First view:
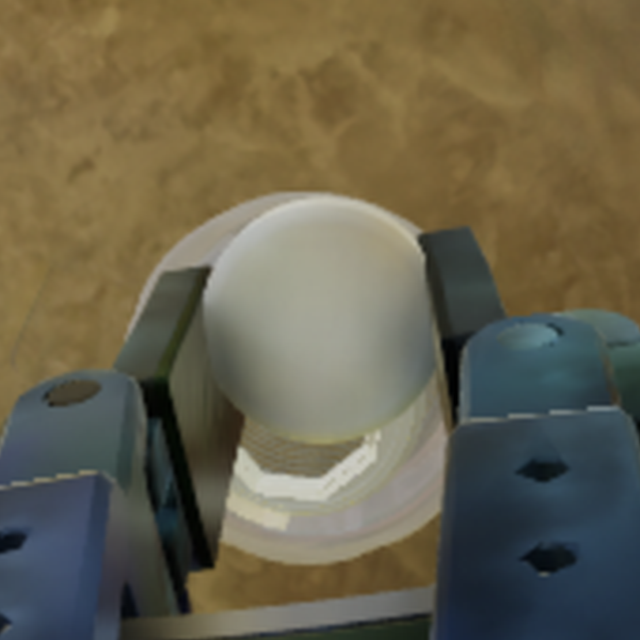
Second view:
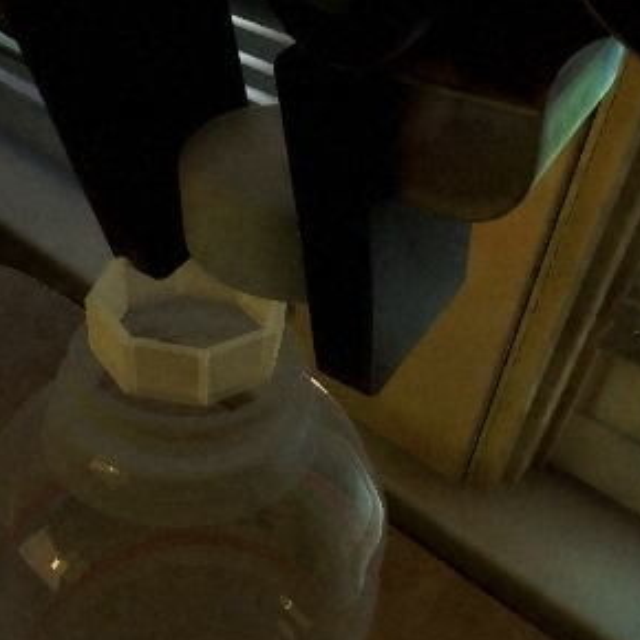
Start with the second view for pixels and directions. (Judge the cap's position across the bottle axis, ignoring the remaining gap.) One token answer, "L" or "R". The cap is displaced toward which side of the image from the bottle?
R
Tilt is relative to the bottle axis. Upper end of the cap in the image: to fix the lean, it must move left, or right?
right
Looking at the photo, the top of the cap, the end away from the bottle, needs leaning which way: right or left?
right
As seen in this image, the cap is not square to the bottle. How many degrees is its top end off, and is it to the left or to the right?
6 degrees, to the left
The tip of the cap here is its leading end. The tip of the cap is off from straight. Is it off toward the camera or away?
away
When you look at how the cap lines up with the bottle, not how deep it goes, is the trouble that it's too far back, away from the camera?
Yes
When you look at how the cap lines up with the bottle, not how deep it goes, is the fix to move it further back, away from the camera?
No
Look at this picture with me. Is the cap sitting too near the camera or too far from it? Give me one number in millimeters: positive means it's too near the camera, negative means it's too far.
-6.4 mm
